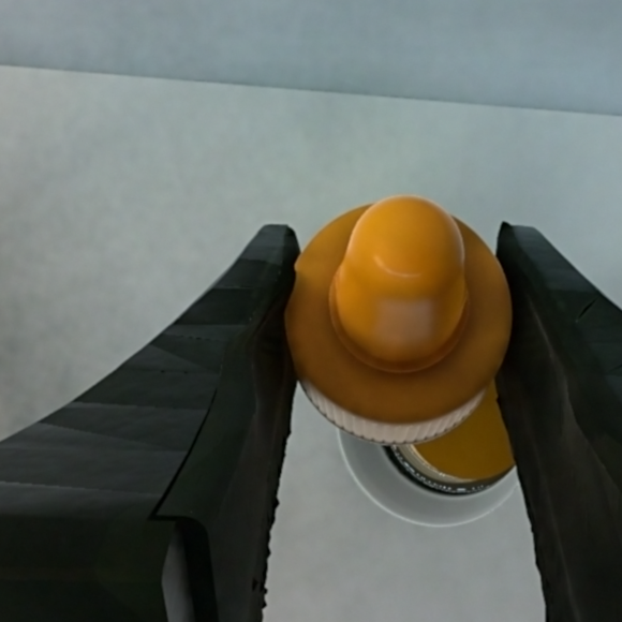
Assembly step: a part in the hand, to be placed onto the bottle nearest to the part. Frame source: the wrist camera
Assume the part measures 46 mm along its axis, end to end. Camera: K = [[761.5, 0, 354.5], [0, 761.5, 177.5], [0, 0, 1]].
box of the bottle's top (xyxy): [402, 341, 534, 479]
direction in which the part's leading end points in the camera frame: [0.01, 0.40, 0.92]
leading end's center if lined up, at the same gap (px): (498, 400)
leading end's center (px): (393, 336)
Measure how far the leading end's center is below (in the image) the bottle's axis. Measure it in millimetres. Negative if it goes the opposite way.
-9.5
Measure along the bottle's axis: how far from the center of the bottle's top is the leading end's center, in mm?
Can't tell exactly from nearly end-on: roughly 23 to 40 mm. A look from the side would settle it.
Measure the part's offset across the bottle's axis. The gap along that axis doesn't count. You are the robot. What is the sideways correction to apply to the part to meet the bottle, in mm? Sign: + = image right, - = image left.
+15.5 mm
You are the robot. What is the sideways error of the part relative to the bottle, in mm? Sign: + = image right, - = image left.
-15.5 mm
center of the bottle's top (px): (468, 408)
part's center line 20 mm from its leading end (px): (399, 304)
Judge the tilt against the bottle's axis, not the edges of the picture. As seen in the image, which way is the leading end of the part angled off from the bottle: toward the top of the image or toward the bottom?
bottom
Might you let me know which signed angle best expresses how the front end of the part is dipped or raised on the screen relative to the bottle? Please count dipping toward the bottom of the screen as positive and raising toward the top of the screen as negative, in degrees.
+5°
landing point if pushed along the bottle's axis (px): (386, 358)
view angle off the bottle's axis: 8 degrees
